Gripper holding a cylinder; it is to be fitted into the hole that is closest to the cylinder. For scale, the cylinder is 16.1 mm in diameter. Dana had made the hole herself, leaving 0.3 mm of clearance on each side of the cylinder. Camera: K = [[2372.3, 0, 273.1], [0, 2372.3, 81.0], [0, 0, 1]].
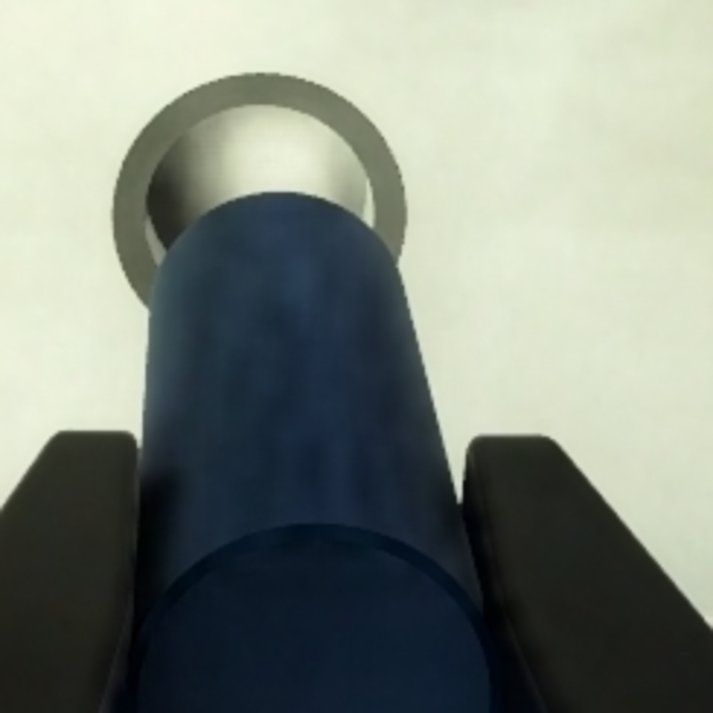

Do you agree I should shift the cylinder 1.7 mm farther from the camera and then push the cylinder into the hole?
Yes. It's already straight, so go ahead.
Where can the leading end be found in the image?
[278, 312]
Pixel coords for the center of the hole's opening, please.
[259, 217]
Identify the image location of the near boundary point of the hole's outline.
[246, 105]
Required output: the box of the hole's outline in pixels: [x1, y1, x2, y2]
[144, 104, 373, 326]
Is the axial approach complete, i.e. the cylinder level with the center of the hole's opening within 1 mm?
No
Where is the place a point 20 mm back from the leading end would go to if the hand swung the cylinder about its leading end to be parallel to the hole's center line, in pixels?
[292, 425]
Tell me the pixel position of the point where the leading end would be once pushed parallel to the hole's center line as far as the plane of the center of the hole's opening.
[263, 194]
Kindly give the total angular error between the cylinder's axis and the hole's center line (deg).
2
